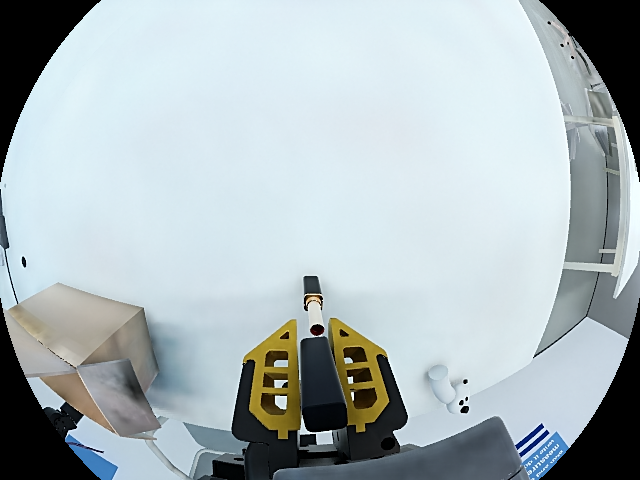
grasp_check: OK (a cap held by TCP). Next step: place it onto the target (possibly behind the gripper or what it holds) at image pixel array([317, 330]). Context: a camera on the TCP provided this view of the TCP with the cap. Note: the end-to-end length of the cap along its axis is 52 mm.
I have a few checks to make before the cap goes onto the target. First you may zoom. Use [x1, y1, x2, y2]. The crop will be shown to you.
[250, 280, 370, 400]
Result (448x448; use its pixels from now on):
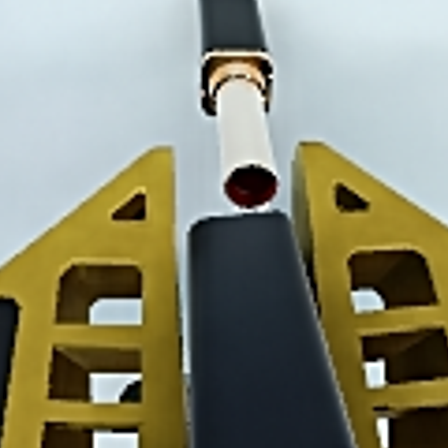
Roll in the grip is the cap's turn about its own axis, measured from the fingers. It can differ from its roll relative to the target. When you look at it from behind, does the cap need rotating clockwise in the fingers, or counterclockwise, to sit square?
clockwise
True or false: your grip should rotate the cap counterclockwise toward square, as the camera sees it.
False
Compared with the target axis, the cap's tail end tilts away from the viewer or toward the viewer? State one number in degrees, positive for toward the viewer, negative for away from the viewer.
10
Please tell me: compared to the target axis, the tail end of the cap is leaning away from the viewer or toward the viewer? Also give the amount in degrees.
10° toward
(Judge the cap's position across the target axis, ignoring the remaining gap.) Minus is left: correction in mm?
2.5 mm
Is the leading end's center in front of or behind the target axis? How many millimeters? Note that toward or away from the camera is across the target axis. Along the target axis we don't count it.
3.2 mm in front
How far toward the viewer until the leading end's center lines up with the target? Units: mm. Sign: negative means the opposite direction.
-3.2
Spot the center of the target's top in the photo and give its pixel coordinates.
[250, 187]
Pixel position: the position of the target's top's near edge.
[248, 164]
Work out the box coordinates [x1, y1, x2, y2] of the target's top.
[223, 164, 278, 209]
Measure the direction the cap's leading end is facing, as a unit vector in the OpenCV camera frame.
[-0.08, -0.01, 1.00]
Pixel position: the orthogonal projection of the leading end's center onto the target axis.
[263, 273]
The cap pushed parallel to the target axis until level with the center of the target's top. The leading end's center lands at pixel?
[233, 173]
